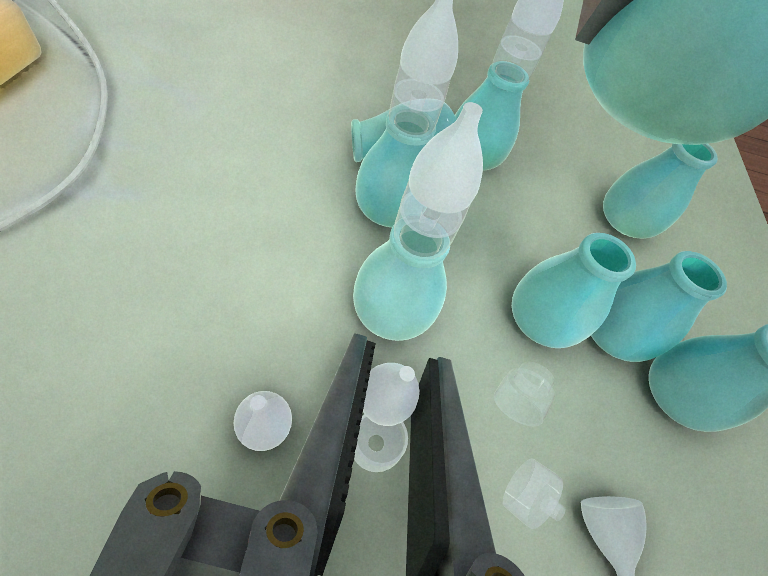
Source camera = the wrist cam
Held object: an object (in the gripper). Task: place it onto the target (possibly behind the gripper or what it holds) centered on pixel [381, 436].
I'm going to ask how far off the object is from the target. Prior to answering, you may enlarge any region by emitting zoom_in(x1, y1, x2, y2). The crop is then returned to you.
zoom_in(300, 320, 500, 520)
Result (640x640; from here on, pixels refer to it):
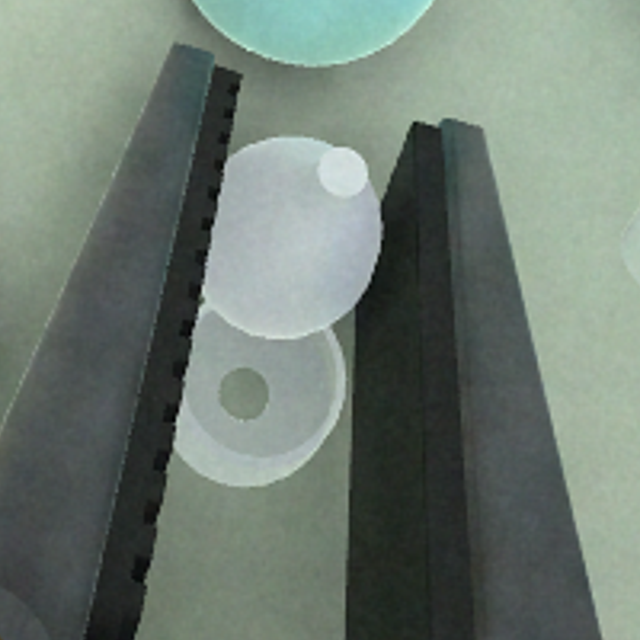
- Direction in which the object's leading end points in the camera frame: [-0.23, 0.47, 0.85]
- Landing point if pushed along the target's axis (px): (259, 272)
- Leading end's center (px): (276, 244)
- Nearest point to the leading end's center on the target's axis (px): (277, 351)

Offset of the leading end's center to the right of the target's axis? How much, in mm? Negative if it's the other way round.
-0.1

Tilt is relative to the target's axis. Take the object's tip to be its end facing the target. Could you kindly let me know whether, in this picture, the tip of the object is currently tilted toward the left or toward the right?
The tip is tilted toward the left.

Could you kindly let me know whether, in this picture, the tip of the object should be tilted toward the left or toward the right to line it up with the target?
The tip should be tilted toward the right.
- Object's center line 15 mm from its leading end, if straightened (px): (303, 198)
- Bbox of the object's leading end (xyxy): [184, 154, 365, 341]

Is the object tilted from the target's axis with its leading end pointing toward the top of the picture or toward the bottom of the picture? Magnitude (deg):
2.4° up

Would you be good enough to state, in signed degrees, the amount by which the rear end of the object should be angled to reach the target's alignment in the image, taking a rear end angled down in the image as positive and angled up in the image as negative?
-2.4°
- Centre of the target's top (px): (260, 373)

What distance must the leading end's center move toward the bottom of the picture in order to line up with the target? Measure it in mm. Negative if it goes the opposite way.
+10.9
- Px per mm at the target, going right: 9.1

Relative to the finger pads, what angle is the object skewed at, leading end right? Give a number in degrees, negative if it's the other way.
-3.3
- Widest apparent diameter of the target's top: 186 px
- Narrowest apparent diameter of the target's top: 173 px
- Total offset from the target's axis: 10.9 mm
